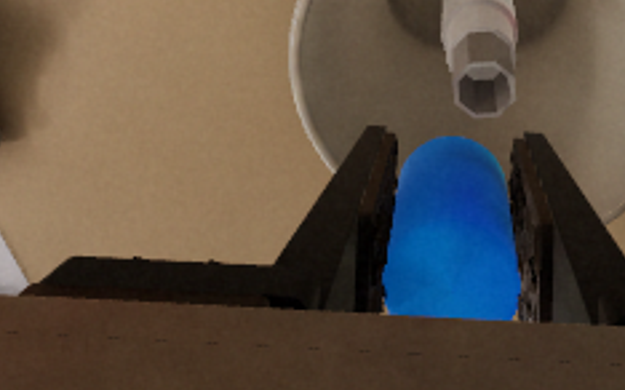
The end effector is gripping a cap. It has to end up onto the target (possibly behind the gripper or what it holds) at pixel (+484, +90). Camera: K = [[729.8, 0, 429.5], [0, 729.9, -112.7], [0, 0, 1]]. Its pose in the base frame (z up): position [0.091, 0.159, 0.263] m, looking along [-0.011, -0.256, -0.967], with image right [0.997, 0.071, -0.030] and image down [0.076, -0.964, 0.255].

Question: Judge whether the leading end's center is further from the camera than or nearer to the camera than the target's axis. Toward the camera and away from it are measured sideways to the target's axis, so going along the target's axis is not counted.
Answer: Nearer
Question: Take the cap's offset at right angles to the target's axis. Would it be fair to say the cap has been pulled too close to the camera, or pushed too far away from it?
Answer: pulled
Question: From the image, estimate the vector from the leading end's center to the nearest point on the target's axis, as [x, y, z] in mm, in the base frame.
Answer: [9.4, -2.6, 0.0]
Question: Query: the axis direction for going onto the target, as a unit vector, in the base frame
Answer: [0.00, 0.00, -1.00]
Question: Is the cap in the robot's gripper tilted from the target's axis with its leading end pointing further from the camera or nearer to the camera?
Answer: Further
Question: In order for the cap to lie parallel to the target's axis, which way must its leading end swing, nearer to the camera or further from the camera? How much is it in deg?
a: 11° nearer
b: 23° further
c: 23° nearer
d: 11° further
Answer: a
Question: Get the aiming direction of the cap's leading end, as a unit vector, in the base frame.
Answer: [0.02, -0.19, -0.98]
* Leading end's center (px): [452, 188]
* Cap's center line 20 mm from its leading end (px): [451, 236]
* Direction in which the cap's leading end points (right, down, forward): [0.03, -0.06, 1.00]
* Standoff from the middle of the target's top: 47.4 mm
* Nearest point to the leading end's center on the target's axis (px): [493, 201]
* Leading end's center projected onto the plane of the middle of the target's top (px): [452, 79]
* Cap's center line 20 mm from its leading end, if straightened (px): [452, 254]
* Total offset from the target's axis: 9.8 mm
